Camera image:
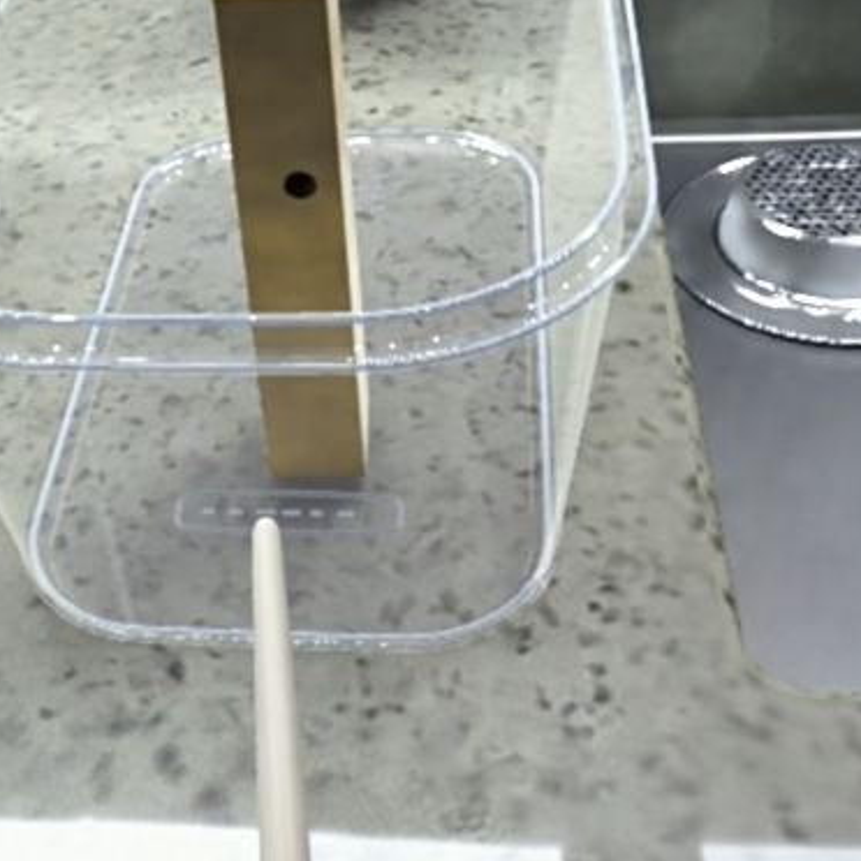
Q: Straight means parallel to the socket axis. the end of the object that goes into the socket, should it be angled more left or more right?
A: right
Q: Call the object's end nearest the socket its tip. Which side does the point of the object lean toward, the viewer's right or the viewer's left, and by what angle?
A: The viewer's left, 6°
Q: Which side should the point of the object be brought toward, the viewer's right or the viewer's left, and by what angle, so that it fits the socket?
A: The viewer's right, 6°
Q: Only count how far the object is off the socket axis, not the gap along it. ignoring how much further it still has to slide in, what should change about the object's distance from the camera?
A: make it farther
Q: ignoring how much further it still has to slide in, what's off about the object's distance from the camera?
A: it's too close
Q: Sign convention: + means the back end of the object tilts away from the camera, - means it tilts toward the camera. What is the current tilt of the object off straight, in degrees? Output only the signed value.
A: -5
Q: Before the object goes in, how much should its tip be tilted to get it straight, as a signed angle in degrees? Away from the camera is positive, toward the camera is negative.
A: -5°
